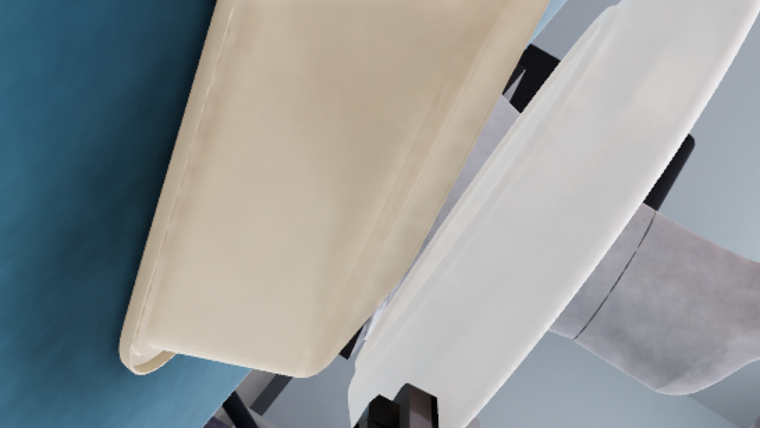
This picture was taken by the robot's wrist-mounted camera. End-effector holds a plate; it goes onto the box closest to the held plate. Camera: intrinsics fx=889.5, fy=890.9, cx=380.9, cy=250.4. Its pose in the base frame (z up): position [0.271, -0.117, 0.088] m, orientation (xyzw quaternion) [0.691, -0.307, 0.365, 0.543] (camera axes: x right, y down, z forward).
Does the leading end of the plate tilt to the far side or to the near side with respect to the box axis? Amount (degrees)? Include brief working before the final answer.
If it were straight, the plate would be seen about 85° from end-on
It's seen about 93° from end-on
Its rear end leans 93 - 85 = 8° to the far side, so its leading end points to the near side
So: near side, 8°
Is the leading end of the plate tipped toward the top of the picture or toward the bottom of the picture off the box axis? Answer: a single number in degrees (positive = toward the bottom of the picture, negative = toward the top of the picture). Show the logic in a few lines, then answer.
Leading end at (476, 190)
20 mm back along its center line: (531, 229)
If it were straight, that would be at (534, 225)
The difference has a component of 4.6 px toward the bottom of the picture
At about 3.44 px/mm, that's 4.6 / 3.44 = 1.3 mm
Its rear end leans asin(1.3 / 20) = 4° that way, so its leading end points toward the top of the picture
So: -4
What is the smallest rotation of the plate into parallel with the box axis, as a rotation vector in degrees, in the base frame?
[-9, 1, 0]
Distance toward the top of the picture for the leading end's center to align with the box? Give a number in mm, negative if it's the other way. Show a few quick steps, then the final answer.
Leading end at (476, 190), box at (443, 171)
Gap along the axis ≈ 11.2 mm
Pushed straight on, it lands at (443, 170)
Its miss has a component of 0.9 px toward the top of the picture
Scale that way ≈ 3.4 px/mm
Offset = 0.9 / 3.4 = 0.3 mm
So: -0.3
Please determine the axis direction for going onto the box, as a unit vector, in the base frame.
[0.00, 0.00, -1.00]
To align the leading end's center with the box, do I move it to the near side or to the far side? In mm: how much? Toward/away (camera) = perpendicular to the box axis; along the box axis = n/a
Unclear from this view: probably between 2.0 mm to the near side and 11.0 mm to the far side. I'd look again from closer, or from another side.
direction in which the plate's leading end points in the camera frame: [-0.82, -0.57, 0.00]
